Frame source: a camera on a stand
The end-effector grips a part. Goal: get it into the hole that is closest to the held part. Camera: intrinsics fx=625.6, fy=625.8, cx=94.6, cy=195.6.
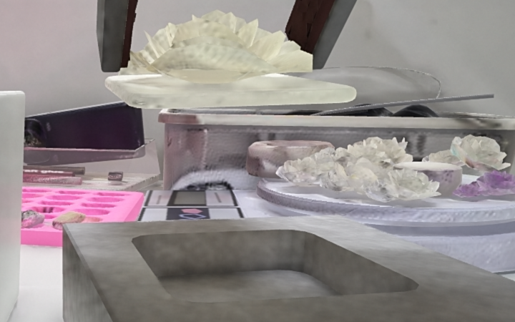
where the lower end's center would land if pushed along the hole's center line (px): x=206, y=243
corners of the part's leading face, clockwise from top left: x=94, y=86, x=267, y=81, x=368, y=102, x=132, y=110
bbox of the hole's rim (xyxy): [118, 228, 435, 304]
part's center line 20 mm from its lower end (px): x=214, y=24
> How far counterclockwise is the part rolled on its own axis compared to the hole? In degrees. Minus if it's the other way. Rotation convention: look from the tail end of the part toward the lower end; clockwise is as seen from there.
-1
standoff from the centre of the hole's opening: 46.6 mm
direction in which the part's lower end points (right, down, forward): [0.01, 0.96, 0.26]
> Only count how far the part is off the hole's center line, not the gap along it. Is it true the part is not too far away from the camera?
No
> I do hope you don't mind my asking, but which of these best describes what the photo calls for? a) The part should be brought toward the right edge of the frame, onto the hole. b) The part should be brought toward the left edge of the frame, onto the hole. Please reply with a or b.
a
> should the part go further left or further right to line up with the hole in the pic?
further right
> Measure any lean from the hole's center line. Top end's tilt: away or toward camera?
toward
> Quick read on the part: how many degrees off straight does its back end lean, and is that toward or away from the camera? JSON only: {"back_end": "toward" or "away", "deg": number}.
{"back_end": "toward", "deg": 5}
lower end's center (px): x=212, y=93
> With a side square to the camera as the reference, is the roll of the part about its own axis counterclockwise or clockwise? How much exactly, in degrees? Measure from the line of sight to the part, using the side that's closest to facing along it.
counterclockwise, 19°
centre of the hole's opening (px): x=252, y=258
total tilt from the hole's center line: 5°
